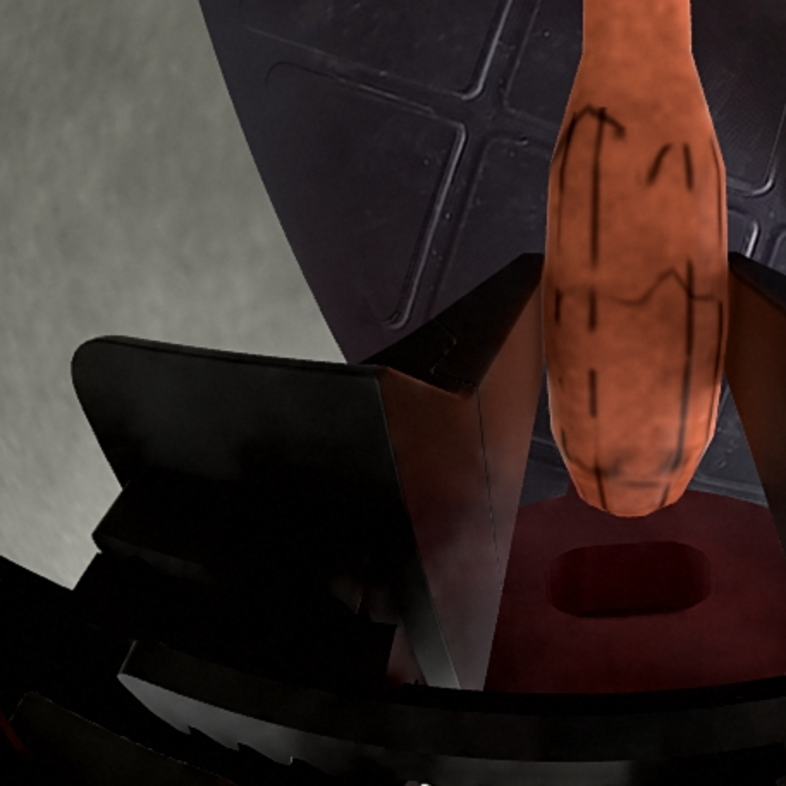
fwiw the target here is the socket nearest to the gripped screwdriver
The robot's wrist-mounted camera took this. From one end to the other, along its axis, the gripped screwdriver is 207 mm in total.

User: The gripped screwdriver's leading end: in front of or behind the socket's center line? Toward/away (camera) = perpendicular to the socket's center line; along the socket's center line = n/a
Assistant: behind
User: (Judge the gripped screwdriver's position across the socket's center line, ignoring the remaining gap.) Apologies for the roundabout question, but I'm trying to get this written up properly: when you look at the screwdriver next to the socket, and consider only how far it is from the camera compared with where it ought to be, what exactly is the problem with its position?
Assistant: It's too far from the camera
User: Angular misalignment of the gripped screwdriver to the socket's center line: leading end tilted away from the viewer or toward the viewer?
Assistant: away
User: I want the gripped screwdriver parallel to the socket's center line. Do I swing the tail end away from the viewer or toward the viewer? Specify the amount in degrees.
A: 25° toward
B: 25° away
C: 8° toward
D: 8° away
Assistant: D
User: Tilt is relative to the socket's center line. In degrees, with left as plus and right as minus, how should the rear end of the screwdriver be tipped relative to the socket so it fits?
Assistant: +3°
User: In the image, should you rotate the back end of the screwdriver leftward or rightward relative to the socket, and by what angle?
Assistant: Leftward, 3°
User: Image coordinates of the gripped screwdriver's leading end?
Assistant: (629, 501)
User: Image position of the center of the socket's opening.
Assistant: (628, 576)
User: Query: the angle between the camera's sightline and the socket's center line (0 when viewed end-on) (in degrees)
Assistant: 54°
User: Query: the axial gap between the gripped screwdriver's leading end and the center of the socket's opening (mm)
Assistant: 13 mm
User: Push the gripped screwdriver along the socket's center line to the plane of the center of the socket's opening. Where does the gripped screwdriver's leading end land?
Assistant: (631, 553)
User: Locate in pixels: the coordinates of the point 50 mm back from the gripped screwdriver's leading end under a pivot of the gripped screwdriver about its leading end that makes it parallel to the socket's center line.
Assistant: (618, 247)
